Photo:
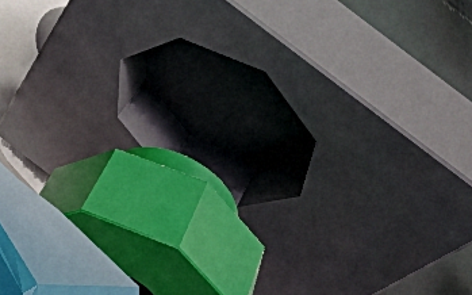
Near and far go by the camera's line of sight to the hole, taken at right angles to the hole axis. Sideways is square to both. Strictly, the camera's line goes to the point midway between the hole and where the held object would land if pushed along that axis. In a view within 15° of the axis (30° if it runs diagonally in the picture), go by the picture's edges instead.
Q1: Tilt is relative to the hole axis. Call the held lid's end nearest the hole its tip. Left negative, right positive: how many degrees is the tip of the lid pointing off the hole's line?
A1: -4°
